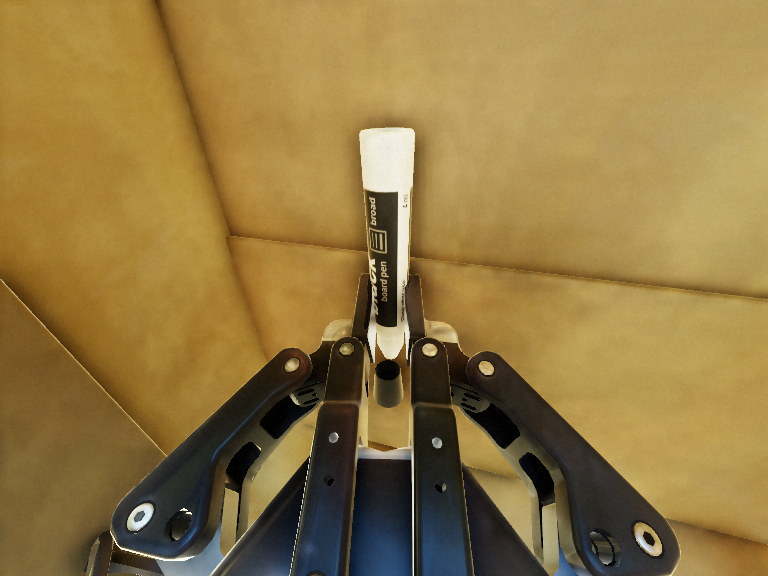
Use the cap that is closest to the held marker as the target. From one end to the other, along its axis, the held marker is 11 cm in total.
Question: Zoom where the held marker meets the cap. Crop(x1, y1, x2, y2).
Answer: crop(330, 280, 460, 410)
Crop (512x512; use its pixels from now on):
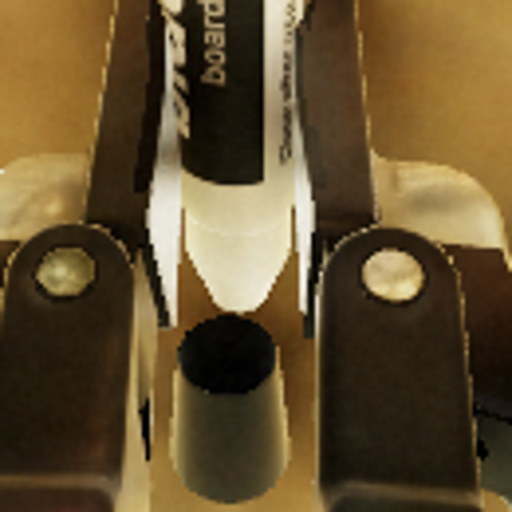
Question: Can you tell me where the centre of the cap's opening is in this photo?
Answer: (227, 355)
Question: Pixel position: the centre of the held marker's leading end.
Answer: (239, 289)
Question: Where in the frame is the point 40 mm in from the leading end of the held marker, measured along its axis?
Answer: (235, 69)
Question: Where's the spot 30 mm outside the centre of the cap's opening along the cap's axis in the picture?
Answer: (222, 207)
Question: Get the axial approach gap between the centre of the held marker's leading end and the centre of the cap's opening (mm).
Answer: 13 mm
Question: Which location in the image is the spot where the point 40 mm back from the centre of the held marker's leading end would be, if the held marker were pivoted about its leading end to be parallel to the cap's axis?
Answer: (234, 63)
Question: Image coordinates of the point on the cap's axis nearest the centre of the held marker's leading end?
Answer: (225, 295)
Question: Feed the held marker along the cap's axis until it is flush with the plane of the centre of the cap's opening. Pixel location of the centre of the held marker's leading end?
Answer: (240, 349)
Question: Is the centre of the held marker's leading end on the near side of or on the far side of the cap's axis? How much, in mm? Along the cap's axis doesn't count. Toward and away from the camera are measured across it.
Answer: Far side, 1 mm
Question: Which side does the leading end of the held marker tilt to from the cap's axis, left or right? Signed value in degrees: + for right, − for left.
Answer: 0
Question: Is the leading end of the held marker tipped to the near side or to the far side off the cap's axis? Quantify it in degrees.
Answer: Far side, 2°
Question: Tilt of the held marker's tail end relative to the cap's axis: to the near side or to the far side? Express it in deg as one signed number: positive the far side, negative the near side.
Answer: -2
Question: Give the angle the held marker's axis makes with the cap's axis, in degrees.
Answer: 2°
